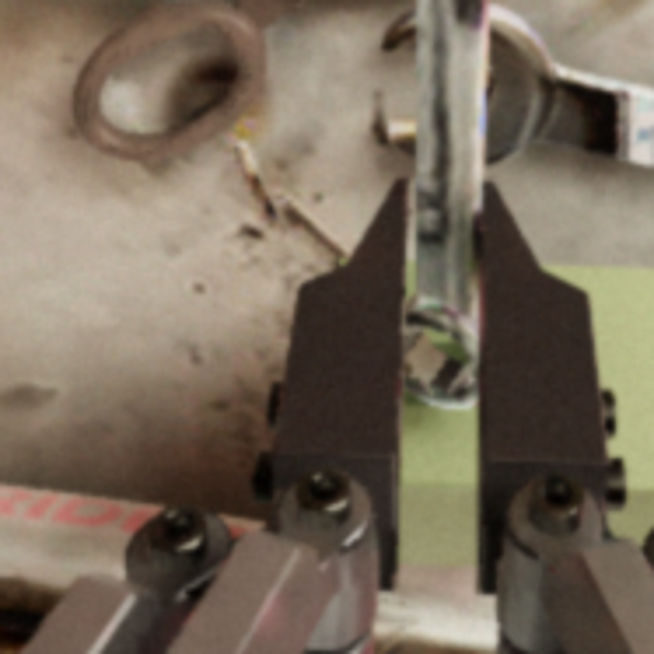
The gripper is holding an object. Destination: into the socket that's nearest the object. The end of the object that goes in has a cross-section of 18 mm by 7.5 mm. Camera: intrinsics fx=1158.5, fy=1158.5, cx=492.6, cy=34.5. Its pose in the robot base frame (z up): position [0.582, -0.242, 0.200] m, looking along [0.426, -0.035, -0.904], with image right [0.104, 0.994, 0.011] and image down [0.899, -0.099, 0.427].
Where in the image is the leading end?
[446, 391]
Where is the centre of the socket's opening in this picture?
[450, 373]
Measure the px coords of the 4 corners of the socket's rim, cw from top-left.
[387, 340], [516, 344], [516, 408], [381, 403]
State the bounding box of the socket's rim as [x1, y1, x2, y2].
[381, 340, 516, 408]
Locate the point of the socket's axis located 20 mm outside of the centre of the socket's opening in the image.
[450, 316]
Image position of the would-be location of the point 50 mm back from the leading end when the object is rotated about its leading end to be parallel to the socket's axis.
[446, 219]
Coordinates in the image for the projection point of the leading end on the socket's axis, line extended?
[450, 351]
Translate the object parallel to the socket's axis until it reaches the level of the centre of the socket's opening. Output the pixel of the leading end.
[446, 413]
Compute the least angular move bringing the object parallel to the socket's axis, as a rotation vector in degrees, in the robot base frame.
[3, 23, -1]
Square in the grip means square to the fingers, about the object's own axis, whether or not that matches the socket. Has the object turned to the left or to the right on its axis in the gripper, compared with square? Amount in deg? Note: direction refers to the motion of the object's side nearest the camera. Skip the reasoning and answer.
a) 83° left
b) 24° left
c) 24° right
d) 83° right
b
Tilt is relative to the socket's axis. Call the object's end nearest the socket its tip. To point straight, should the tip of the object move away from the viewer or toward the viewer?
away
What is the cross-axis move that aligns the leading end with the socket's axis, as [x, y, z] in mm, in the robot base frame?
[-2.6, 0.8, -6.1]
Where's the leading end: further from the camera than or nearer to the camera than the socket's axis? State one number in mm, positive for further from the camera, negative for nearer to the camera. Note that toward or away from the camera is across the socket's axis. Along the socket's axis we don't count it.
-6.7
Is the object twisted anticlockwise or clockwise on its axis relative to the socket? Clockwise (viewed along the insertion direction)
clockwise
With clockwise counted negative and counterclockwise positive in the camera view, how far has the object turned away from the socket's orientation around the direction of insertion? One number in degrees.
-22°
